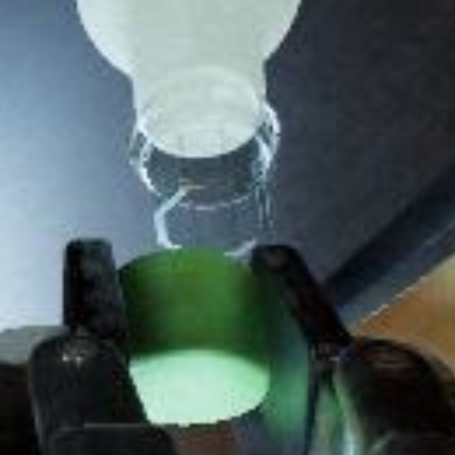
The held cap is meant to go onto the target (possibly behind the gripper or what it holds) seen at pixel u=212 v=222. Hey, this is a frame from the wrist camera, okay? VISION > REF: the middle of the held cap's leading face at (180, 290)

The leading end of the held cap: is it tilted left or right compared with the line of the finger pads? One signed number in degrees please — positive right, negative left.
0
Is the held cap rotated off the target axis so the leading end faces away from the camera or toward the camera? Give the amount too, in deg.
6 degrees toward
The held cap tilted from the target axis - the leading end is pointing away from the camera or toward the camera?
toward
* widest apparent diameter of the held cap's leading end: 160 px
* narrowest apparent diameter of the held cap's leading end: 83 px
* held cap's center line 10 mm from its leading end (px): (185, 345)
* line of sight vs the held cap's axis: 59 degrees
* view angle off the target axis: 49 degrees
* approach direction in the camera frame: [0.05, -0.69, 0.72]
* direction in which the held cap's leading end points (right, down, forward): [0.02, -0.77, 0.64]
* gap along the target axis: 13.9 mm
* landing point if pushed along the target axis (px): (176, 224)
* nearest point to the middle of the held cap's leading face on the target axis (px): (219, 288)
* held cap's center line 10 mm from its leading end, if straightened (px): (184, 342)
